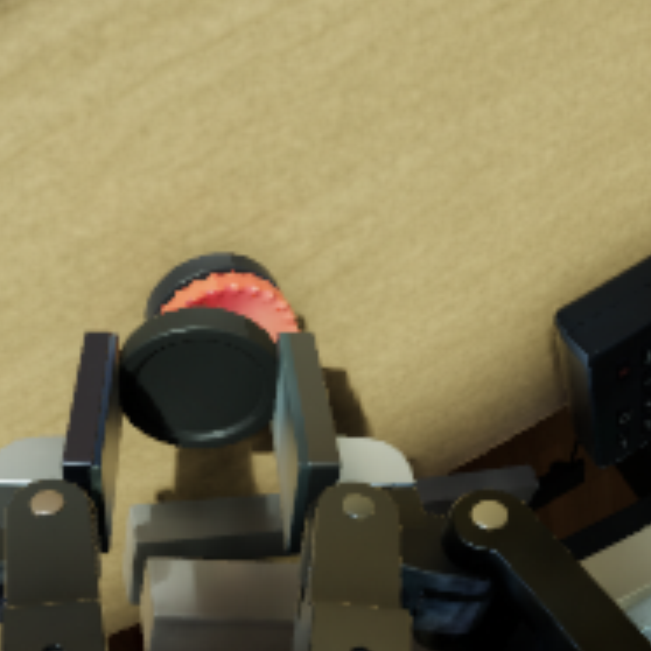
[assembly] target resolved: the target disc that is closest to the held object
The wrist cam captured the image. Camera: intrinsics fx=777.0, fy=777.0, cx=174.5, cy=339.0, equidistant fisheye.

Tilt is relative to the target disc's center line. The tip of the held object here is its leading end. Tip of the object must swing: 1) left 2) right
1
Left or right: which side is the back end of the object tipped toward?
Left
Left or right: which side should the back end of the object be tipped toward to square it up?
Right
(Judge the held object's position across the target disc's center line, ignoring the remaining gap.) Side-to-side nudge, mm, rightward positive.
7.0 mm
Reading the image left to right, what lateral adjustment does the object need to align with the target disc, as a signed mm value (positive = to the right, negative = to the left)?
+7.0 mm
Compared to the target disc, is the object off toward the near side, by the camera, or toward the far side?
Toward the near side, 9.3 mm.
